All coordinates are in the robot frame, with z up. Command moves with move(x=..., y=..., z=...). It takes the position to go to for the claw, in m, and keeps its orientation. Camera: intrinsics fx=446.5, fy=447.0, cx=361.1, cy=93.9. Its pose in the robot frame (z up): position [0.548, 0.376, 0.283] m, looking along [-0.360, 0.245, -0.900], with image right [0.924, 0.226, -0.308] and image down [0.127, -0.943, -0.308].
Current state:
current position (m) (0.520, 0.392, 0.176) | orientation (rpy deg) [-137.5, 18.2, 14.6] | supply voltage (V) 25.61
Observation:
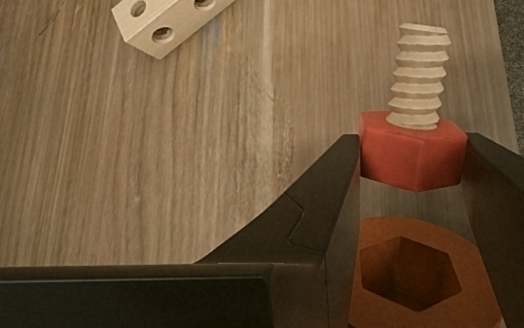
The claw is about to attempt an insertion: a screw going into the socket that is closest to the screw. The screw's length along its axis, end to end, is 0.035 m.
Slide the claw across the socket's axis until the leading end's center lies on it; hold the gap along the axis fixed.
move(x=0.522, y=0.399, z=0.164)
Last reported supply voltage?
25.61 V
